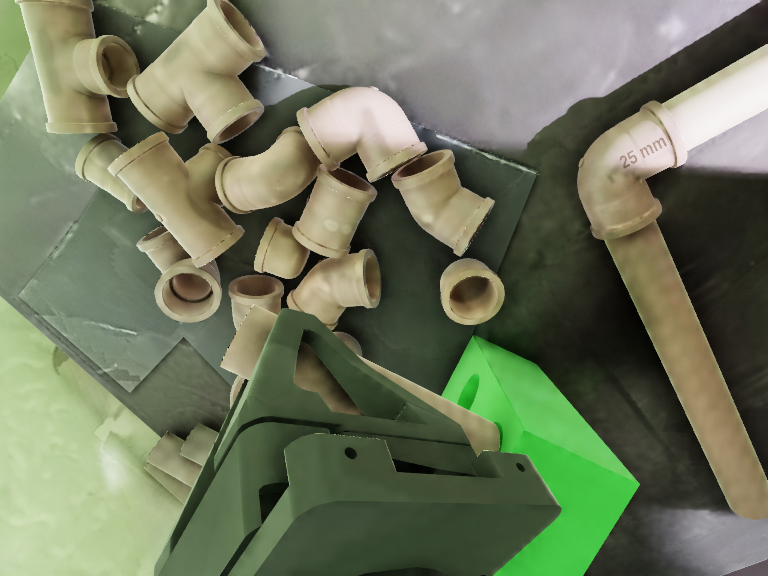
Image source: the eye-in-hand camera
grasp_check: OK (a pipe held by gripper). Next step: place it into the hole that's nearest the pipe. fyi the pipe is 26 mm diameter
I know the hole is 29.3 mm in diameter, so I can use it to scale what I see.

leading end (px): (481, 452)
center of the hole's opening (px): (484, 455)
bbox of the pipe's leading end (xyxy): [463, 422, 500, 484]
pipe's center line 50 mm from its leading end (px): (375, 401)
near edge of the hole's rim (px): (497, 461)
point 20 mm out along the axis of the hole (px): (441, 435)
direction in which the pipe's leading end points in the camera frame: [0.87, 0.46, 0.17]
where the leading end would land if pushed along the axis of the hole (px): (486, 454)
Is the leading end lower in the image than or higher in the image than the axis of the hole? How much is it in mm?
higher, 0.5 mm
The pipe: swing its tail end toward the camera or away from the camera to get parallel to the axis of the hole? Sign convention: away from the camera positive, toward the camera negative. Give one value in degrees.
9
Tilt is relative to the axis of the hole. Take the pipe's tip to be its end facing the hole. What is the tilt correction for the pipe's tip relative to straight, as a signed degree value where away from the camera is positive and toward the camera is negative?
-9°
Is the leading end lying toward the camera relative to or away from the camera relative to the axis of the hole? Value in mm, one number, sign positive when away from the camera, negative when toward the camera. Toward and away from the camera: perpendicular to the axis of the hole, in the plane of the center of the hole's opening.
-1.6
